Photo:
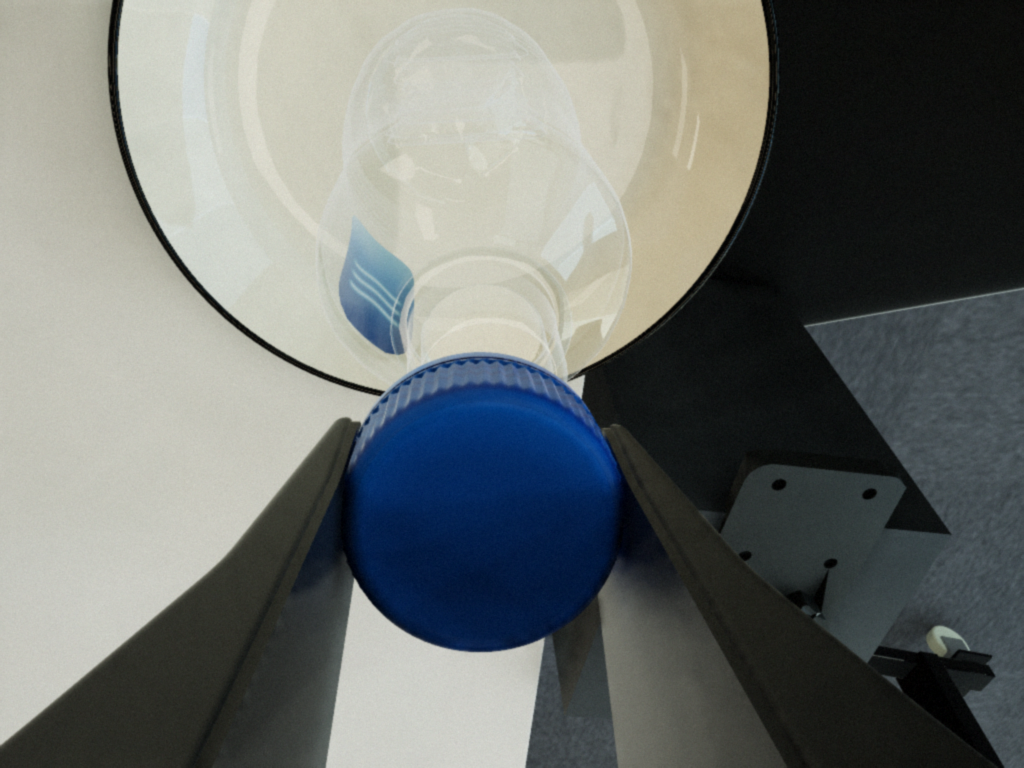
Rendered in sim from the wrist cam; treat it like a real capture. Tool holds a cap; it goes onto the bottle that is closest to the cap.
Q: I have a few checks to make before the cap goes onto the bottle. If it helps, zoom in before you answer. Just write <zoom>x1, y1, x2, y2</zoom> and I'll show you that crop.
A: <zoom>190, 40, 790, 640</zoom>
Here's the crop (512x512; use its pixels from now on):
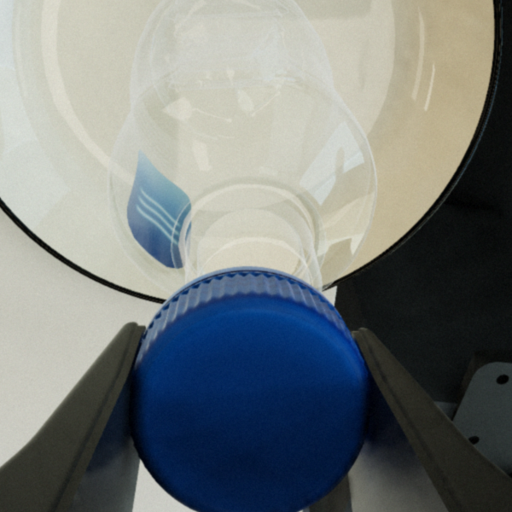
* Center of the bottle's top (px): (254, 291)
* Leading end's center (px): (247, 372)
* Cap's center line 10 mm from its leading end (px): (249, 397)
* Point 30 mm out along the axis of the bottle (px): (265, 397)
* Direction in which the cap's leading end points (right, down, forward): [-0.07, -0.24, 0.97]
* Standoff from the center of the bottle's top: 34.9 mm
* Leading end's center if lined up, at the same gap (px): (268, 419)
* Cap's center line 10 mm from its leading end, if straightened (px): (251, 420)
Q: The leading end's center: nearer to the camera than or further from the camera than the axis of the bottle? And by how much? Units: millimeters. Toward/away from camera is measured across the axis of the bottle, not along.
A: 9.9 mm nearer
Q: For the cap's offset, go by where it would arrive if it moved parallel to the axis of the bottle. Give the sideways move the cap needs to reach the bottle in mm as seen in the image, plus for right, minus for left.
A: +2.5 mm
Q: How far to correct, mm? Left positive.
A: -2.5 mm
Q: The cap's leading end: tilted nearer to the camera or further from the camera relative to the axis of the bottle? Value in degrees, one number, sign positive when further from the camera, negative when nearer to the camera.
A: 20.8
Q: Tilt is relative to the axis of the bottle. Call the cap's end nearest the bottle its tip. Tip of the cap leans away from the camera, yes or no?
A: Yes
